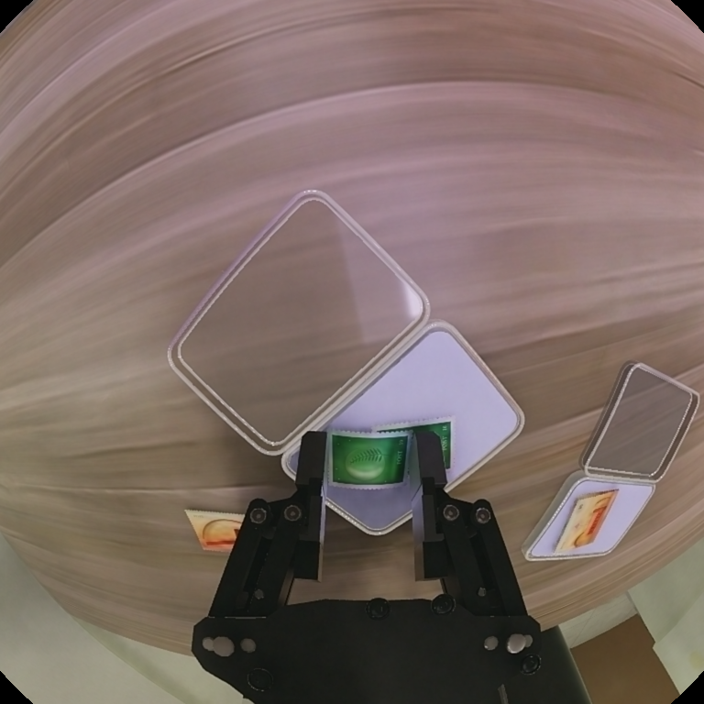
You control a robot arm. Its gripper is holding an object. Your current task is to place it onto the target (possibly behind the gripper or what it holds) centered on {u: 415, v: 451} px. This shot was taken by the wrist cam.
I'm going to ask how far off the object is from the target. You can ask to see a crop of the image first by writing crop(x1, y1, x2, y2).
crop(200, 300, 490, 590)
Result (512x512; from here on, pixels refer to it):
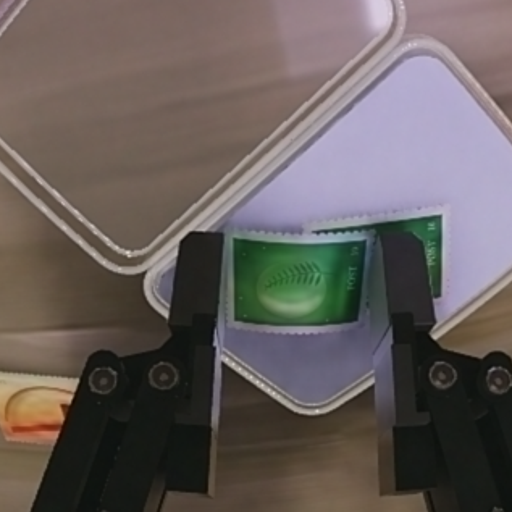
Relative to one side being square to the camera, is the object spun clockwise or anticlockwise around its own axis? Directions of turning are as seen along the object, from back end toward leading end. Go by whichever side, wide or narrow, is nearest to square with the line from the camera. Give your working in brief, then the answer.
Across its leading end, its midline runs from (225, 278) to (370, 280)
Square to the camera, that would run from (225, 283) to (370, 275)
So it's rolled about 4° clockwise
So: clockwise
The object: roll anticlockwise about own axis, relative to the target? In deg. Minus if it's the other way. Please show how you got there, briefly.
Across its leading end, its midline runs from (225, 278) to (370, 280)
Matched to the target, that would run from (225, 286) to (370, 272)
So it's rolled about 8° clockwise
So: -8
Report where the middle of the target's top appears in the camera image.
(379, 266)
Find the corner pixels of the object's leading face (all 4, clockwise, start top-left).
(223, 226), (375, 228), (364, 327), (226, 325)
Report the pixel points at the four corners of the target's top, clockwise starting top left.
(300, 222), (451, 203), (448, 304), (311, 322)
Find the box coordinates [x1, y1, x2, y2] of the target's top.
[300, 203, 451, 322]
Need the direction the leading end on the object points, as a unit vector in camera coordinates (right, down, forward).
[0.02, -0.26, 0.97]
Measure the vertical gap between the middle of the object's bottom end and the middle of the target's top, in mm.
0.1
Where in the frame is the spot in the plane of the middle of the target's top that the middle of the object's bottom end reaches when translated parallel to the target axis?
(297, 280)
